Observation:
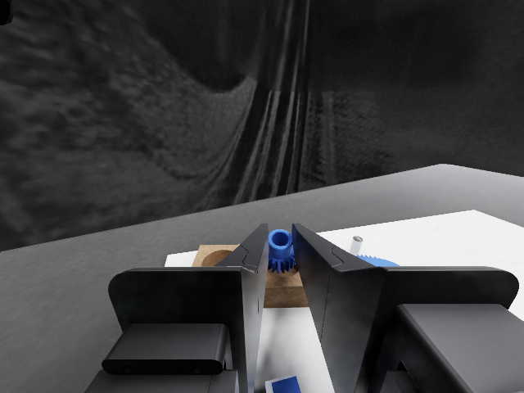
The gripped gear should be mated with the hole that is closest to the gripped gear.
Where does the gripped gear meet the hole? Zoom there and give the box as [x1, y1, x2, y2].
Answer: [220, 220, 320, 320]
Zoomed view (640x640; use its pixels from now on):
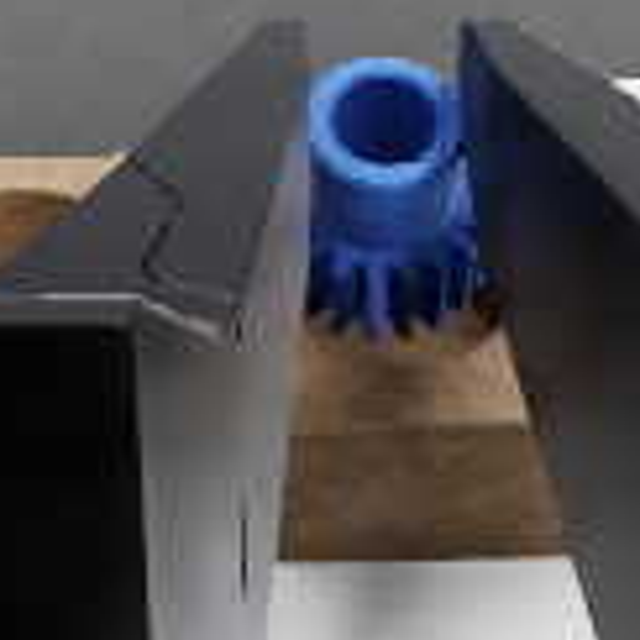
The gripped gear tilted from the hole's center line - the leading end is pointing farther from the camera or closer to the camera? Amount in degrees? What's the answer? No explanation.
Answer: 14.9° farther
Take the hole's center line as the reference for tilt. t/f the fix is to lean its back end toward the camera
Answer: false
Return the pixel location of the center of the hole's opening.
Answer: (392, 267)
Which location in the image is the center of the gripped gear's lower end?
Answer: (375, 242)
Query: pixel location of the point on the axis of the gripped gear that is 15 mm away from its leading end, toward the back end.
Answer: (382, 154)
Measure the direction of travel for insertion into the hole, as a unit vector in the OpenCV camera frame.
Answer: [-0.03, 0.91, 0.40]
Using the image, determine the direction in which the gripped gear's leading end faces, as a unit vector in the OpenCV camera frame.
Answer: [0.02, 0.78, 0.62]
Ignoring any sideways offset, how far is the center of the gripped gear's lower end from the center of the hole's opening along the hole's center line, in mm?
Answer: 2.9 mm
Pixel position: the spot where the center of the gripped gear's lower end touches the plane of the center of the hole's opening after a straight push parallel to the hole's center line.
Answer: (374, 263)
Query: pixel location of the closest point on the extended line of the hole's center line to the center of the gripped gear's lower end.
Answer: (394, 246)
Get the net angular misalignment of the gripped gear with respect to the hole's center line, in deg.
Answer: 14.9
